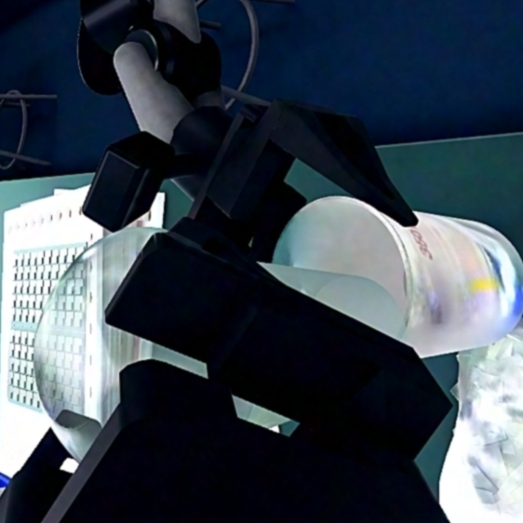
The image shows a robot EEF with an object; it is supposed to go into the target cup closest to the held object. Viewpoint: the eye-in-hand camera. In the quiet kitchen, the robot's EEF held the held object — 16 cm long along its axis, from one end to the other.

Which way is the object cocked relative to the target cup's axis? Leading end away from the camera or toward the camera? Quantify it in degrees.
away, 7°
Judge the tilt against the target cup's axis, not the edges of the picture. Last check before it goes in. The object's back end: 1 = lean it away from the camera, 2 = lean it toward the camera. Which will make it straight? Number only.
1
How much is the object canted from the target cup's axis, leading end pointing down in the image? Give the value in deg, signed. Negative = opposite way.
-1
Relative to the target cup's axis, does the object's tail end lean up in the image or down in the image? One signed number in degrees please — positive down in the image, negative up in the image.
1
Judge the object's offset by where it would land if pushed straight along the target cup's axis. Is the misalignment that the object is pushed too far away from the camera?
No
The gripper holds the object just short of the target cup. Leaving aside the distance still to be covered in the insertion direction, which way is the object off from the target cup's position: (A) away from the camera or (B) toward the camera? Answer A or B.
B
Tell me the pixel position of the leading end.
x=353, y=331
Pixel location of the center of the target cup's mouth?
x=332, y=283
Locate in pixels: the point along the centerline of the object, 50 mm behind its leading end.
x=290, y=338
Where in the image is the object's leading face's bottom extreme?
x=359, y=389
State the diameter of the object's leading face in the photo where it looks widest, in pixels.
116 px
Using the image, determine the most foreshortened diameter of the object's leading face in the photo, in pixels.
98 px
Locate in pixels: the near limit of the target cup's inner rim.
x=406, y=278
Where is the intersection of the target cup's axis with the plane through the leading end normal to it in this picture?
x=326, y=283
